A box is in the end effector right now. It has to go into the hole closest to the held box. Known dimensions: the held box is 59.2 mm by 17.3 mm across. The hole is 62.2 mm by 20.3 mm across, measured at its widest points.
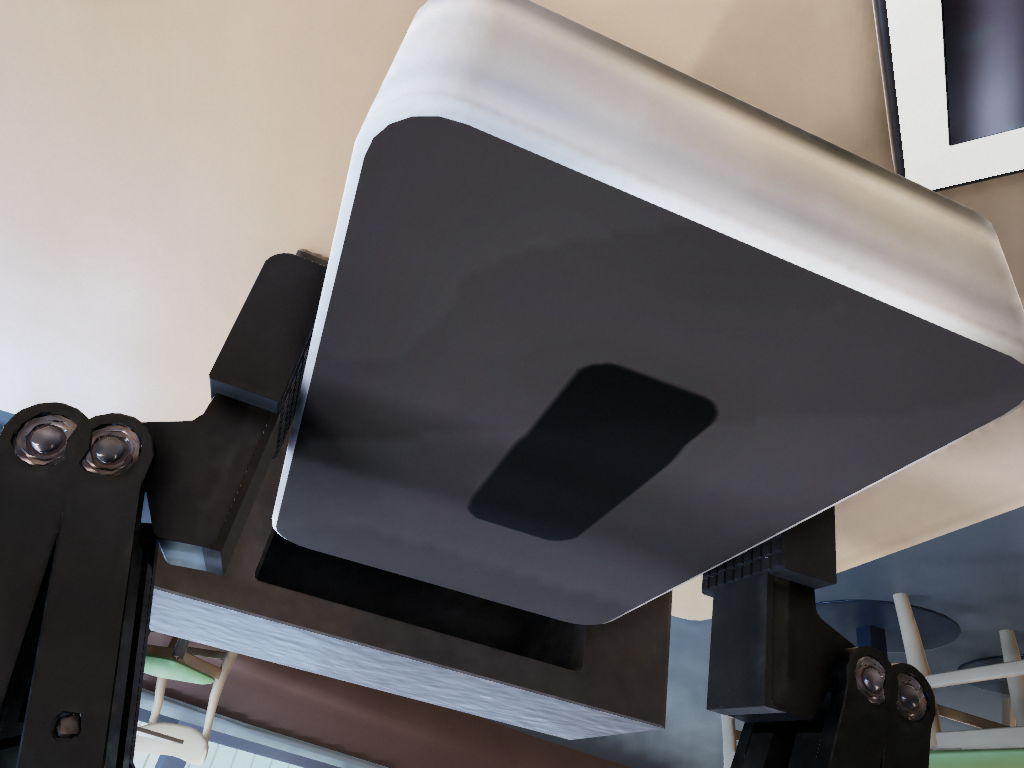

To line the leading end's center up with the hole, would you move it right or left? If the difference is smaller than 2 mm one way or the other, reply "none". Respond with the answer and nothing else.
none
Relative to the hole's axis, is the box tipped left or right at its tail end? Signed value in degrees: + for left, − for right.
1
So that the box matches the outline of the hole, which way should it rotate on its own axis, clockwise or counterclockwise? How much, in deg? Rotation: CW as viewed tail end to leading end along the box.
0°
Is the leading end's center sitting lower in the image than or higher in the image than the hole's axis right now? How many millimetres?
higher, 3.5 mm
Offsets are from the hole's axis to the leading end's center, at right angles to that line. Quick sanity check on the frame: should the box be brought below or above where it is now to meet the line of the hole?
Below
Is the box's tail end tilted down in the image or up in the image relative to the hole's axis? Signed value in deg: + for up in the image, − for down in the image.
3
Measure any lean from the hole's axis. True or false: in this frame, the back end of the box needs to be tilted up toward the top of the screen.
False
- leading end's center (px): (449, 540)
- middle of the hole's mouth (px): (439, 573)
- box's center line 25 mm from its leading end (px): (496, 485)
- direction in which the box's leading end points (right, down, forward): [-0.35, 0.51, 0.79]
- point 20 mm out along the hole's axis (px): (473, 543)
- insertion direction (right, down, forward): [-0.37, 0.46, 0.81]
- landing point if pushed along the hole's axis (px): (435, 554)
